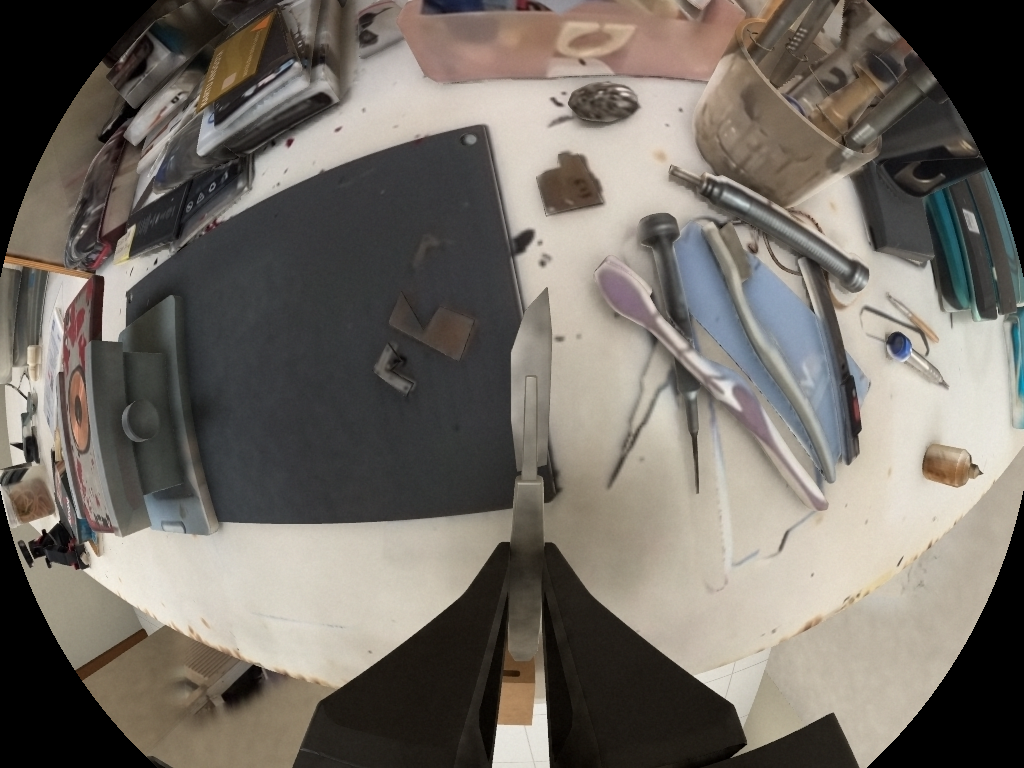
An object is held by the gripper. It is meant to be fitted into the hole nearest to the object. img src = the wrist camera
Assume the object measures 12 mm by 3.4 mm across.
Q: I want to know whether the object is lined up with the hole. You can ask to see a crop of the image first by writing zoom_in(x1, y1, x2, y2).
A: zoom_in(450, 580, 590, 720)
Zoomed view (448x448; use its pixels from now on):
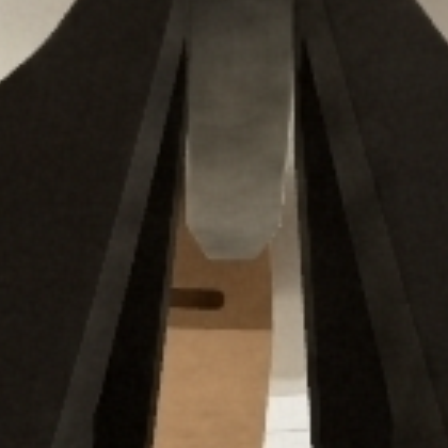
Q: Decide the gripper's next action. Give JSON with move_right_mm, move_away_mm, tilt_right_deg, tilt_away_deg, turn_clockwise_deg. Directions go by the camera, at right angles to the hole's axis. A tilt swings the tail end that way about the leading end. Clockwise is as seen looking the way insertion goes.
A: {"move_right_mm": -7.2, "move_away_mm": 0.5, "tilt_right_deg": 1, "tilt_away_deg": 19, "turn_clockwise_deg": 1}
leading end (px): [232, 252]
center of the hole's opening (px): [178, 298]
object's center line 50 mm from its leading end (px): [239, 53]
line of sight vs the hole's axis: 43°
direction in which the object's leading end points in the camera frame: [0.00, 0.94, 0.35]
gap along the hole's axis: 10.7 mm
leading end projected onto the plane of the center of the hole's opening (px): [230, 301]
